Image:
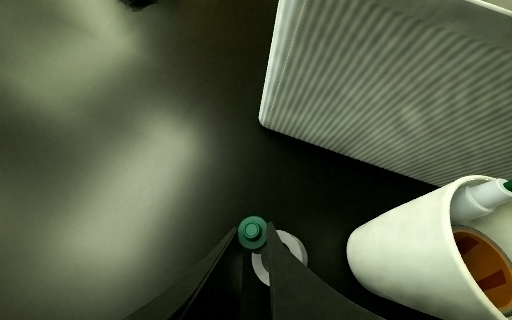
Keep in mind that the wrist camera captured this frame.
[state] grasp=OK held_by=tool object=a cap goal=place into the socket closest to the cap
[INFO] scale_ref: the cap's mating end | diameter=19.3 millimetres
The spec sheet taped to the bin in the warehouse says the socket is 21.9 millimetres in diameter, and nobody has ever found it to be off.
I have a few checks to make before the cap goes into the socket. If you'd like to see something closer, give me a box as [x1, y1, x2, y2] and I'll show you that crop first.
[200, 160, 320, 280]
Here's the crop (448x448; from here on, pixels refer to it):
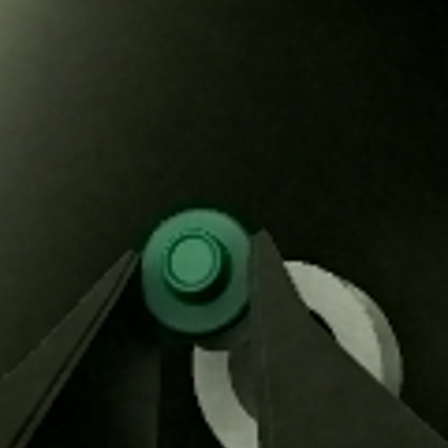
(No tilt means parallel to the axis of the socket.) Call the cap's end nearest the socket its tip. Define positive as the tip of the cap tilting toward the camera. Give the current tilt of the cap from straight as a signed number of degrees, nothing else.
-9
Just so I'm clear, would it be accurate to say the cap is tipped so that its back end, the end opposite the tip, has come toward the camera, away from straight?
Yes
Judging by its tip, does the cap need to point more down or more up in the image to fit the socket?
up
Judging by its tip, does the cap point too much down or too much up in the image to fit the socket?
down
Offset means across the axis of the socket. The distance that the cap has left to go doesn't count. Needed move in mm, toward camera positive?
10.1 mm
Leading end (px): (218,301)
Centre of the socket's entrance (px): (284,364)
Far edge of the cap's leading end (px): (172,295)
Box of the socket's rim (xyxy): [228, 300, 343, 431]
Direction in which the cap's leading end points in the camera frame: [0.16, 0.55, 0.82]
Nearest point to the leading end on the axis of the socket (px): (269,364)
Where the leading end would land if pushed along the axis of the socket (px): (236,305)
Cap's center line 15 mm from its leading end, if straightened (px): (189,295)
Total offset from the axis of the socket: 13.7 mm
